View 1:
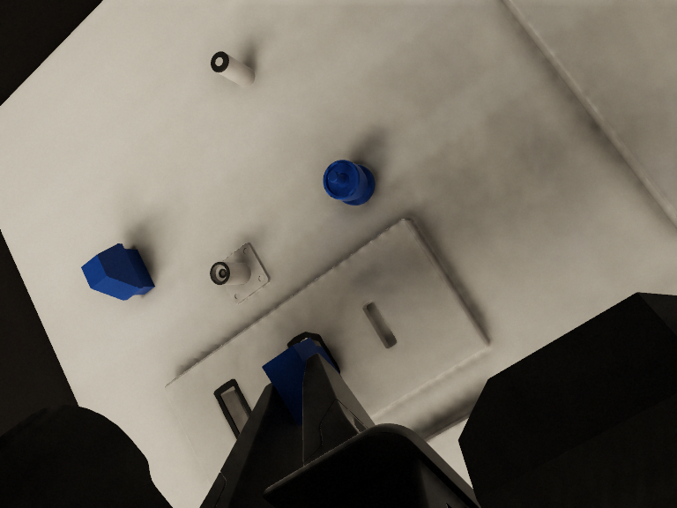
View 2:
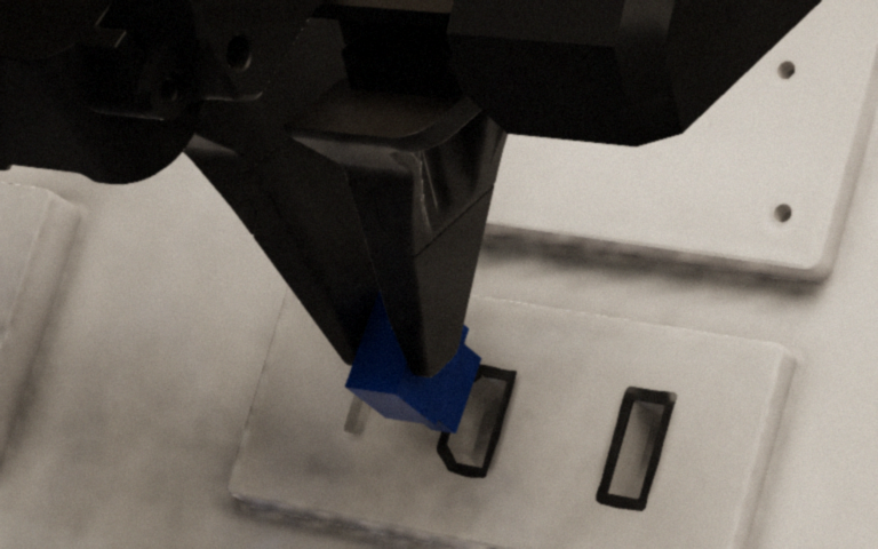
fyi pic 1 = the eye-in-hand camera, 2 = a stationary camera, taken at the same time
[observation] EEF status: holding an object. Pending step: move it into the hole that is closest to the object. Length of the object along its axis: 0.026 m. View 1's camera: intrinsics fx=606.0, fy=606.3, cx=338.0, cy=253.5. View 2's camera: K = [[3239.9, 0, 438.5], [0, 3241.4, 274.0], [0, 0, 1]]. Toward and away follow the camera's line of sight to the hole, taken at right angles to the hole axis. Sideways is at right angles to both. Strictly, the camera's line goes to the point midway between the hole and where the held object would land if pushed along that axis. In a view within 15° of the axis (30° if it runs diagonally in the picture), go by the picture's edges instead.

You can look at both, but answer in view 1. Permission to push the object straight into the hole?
Not yet. Tilt the object's tail end 5° toward the top of the picture and 4° to the far side, pivoting on its leading end. Move the object 2.7 mm toward the top of the picture and 4.3 mm to the far side. Then push it straight in.
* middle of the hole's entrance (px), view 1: (315, 362)
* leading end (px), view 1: (322, 368)
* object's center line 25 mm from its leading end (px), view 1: (296, 385)
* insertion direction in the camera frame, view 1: [0.38, 0.03, 0.92]
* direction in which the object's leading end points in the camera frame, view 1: [0.29, -0.02, 0.96]
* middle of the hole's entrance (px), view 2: (473, 419)
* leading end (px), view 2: (452, 393)
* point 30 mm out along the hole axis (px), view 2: (400, 375)
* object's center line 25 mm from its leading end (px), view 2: (389, 342)
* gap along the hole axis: 4.9 mm
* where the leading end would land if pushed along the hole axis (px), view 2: (463, 400)
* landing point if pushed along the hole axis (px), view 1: (328, 366)
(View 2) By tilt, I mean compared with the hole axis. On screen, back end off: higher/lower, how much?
Higher, 4°
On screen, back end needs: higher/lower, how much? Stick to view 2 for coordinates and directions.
Lower, 4°
